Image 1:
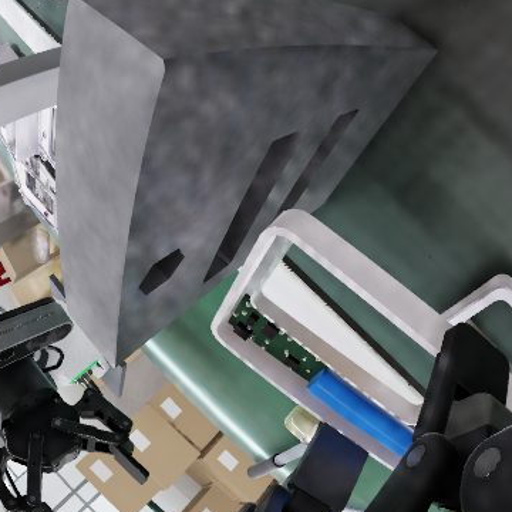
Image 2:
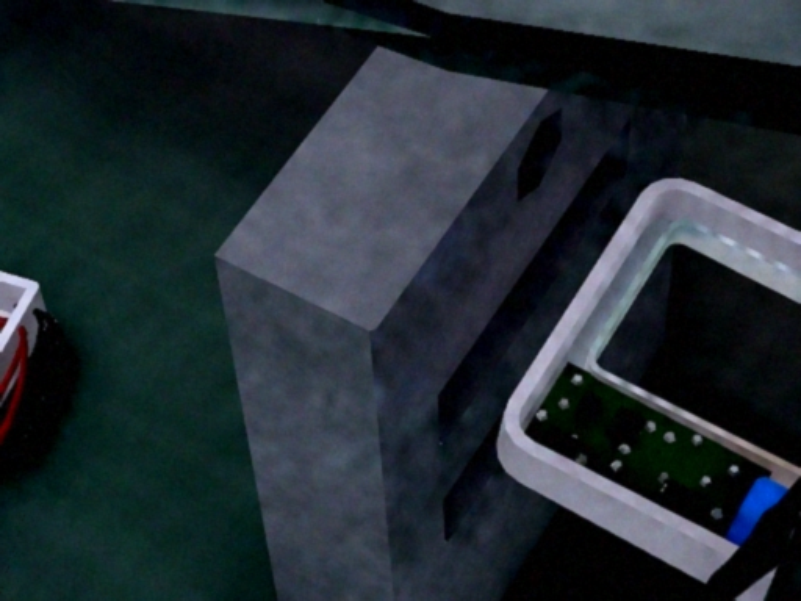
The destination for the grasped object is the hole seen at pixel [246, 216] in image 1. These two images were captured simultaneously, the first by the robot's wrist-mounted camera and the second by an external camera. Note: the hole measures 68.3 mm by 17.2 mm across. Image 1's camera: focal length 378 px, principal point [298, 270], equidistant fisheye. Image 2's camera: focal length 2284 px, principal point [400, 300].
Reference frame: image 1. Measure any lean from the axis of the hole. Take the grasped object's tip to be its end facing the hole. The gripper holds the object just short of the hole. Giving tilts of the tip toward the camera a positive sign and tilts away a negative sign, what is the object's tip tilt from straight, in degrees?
+4°
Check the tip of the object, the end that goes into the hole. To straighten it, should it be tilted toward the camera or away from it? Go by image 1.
Away from it
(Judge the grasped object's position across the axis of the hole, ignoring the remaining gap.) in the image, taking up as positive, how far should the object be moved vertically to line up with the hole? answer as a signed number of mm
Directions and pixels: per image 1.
+14 mm
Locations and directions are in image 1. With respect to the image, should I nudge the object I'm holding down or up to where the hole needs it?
up
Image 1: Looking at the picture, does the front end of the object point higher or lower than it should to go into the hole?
lower
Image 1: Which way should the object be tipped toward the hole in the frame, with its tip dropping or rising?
rising
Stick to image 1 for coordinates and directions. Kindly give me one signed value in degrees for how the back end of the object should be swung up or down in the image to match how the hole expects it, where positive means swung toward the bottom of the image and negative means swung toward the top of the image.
+6°
